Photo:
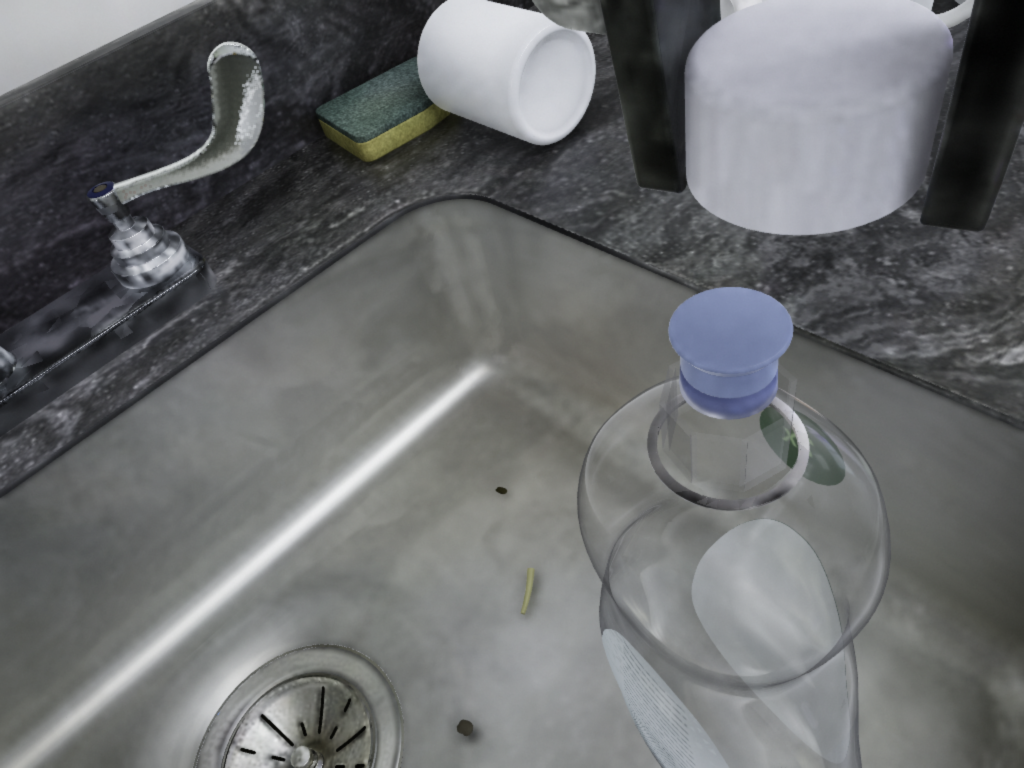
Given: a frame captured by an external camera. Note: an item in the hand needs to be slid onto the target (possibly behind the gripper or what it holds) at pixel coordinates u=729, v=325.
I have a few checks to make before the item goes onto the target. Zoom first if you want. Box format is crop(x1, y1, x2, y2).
crop(440, 0, 1020, 580)
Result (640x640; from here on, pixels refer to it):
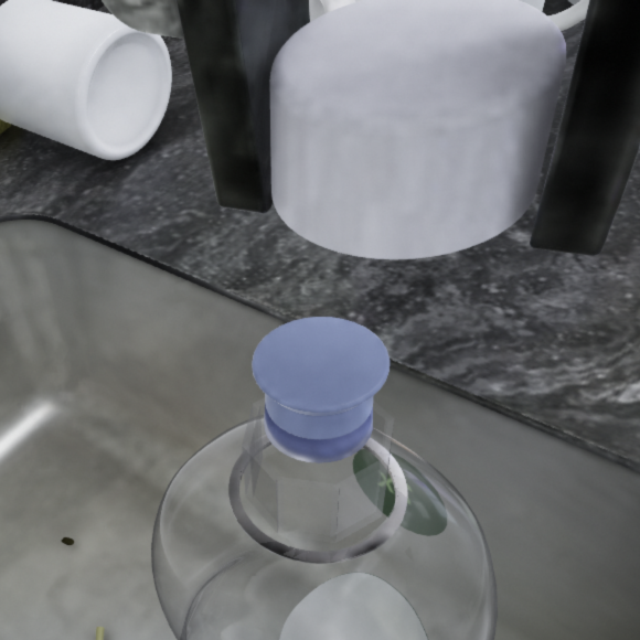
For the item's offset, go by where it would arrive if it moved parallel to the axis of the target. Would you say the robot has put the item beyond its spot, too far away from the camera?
Yes
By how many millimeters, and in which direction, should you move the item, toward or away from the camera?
4 mm toward the camera
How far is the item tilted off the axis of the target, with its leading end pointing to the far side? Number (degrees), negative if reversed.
1.2
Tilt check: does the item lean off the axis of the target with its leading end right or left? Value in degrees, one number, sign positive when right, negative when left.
0.3
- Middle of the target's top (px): (319, 359)
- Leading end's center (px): (397, 182)
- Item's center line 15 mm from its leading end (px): (409, 70)
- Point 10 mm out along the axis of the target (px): (320, 310)
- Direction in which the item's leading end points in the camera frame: [0.21, 0.64, 0.74]
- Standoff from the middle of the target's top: 28 mm
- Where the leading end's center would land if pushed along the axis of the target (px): (381, 342)
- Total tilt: 1.2°
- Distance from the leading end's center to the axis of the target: 10 mm
